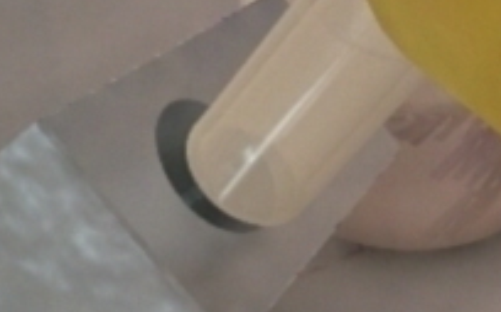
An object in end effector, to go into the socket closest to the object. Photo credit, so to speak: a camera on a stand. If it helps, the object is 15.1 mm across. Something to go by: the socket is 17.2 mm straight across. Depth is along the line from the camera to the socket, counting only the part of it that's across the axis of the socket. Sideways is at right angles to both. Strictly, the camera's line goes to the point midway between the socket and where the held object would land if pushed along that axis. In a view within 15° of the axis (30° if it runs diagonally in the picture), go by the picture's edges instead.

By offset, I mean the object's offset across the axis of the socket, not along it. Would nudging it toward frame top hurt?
No
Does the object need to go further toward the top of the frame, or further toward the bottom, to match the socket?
Further toward the top
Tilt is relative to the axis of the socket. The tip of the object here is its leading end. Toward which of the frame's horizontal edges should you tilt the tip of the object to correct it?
Toward the top edge
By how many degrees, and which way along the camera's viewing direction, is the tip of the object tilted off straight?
7° away from the camera
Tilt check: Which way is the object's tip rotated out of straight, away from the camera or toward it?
The tip is rotated 7° away from the camera.
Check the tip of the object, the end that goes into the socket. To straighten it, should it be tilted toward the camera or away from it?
Toward the camera
